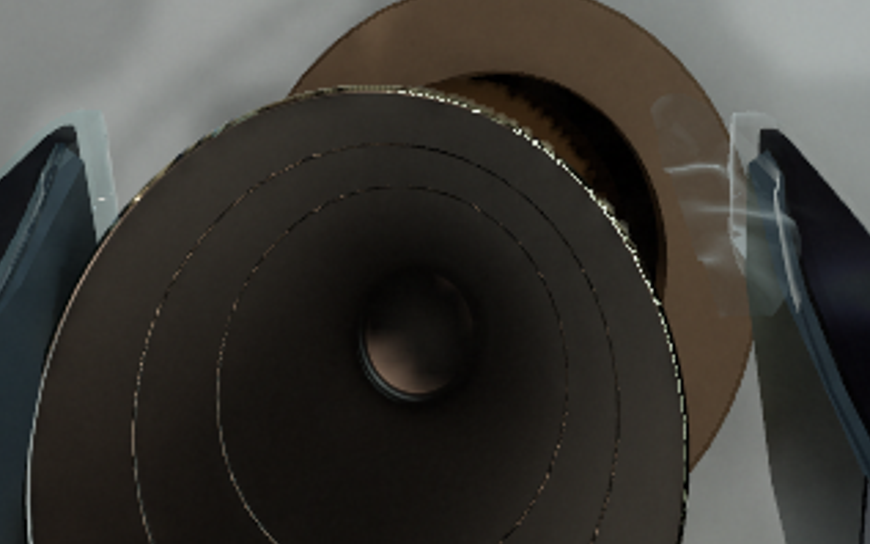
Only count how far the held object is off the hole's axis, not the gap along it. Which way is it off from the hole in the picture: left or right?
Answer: Left

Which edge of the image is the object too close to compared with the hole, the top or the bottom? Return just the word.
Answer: bottom
